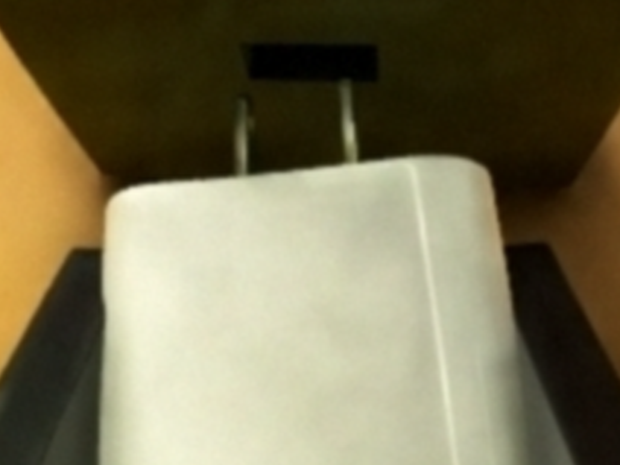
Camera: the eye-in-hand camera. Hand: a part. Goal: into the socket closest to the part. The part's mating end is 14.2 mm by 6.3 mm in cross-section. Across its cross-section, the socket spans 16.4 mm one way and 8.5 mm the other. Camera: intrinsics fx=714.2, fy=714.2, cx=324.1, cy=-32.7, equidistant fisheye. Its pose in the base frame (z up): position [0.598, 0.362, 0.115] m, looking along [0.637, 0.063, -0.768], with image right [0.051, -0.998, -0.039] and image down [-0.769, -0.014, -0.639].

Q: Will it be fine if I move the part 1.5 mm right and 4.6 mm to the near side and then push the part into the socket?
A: Not yet. Swing the part's back end 7° left, pivoting on its leading end. Roll it 6° clockwise, as seen from its back end. Then make that move, and push it straight in.

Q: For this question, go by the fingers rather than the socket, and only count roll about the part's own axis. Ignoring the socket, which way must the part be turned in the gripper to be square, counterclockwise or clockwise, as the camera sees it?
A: It must be turned clockwise in the gripper.

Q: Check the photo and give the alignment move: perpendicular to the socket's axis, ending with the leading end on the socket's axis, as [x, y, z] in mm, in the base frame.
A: [0.0, -2.0, 4.4]

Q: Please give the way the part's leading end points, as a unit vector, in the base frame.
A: [0.99, 0.11, 0.02]

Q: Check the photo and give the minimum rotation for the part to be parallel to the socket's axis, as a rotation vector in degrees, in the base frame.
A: [0, 1, -7]
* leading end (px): (295, 92)
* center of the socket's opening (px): (310, 63)
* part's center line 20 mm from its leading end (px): (303, 246)
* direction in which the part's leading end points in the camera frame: [-0.06, -0.78, 0.62]
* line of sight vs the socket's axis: 58°
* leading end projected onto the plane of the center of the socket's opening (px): (296, 81)
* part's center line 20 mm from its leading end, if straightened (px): (283, 245)
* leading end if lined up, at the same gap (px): (310, 74)
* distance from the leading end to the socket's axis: 4.8 mm
